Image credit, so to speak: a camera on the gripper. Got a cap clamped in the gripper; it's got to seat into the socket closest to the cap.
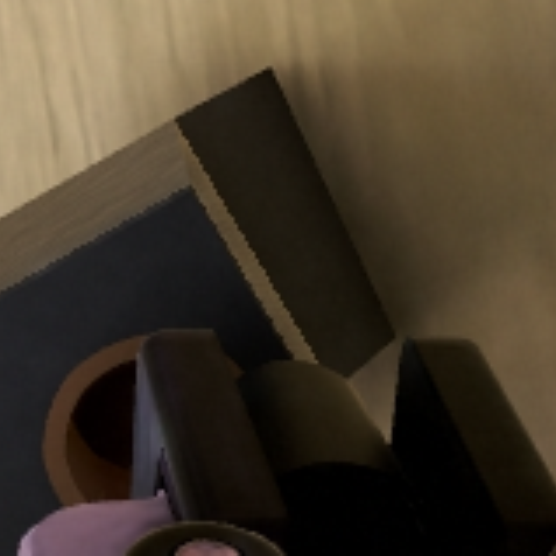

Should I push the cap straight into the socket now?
Not yet. Tilt the cap's rear end 8° toward the camera, pivoting on its leading end. Move the cap 12.4 mm left and 1.6 mm away from the camera. Then push it straight in.

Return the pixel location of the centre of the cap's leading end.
(286, 433)

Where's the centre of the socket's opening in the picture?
(157, 445)

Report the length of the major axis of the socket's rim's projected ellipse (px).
186 px

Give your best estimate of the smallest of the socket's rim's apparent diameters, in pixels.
176 px

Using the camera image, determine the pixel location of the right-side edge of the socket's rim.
(248, 427)

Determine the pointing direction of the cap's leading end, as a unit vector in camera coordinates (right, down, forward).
[-0.04, -0.28, 0.96]

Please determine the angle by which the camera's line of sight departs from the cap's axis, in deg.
29°

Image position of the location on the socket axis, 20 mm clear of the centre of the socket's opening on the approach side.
(166, 524)

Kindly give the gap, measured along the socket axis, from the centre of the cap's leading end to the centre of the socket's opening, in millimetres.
7.8 mm

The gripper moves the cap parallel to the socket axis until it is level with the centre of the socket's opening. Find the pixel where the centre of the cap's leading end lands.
(278, 406)

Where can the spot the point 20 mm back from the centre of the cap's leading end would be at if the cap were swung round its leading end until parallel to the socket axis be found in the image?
(311, 515)
